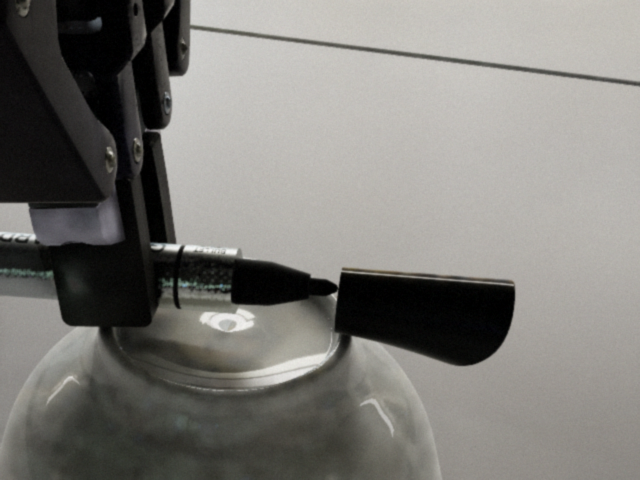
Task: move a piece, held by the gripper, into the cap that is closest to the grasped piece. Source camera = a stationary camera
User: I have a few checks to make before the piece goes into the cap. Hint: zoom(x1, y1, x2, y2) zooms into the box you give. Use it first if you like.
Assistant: zoom(230, 200, 390, 360)
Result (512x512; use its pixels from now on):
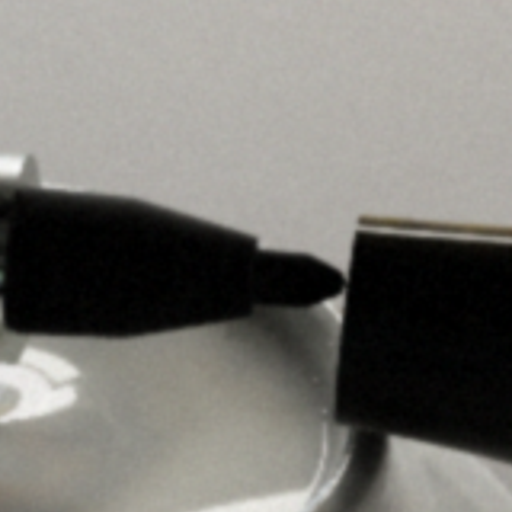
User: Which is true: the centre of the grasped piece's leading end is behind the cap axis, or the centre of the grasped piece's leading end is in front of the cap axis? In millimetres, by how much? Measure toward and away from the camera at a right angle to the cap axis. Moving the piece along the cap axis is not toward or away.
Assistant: Unclear from this view: probably between 14.0 mm in front and 6.0 mm behind. I'd look again from closer, or from another side.
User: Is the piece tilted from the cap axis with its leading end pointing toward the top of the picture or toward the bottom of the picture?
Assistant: Up
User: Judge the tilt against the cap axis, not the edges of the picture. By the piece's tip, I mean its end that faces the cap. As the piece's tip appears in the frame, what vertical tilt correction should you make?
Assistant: Tip tilted down
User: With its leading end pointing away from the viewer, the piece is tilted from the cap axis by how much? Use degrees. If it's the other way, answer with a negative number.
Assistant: -2
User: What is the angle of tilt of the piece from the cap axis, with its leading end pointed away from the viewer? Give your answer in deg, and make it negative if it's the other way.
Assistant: -2
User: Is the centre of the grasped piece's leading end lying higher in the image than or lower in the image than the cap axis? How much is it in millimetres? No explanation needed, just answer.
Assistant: Higher, 2.6 mm
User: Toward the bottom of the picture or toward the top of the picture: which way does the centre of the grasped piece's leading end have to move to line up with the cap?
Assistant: Down
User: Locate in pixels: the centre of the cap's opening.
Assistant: (347, 319)
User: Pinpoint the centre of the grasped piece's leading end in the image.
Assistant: (346, 283)
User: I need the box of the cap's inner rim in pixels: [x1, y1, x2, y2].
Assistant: [336, 229, 359, 410]
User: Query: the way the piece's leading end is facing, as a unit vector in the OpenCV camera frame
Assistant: [0.99, 0.07, -0.10]
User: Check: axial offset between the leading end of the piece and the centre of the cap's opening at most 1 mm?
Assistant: Yes
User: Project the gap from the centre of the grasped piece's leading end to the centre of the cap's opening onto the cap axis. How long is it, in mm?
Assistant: 0.3 mm
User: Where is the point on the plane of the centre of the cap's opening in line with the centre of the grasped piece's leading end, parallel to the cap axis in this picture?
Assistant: (350, 284)
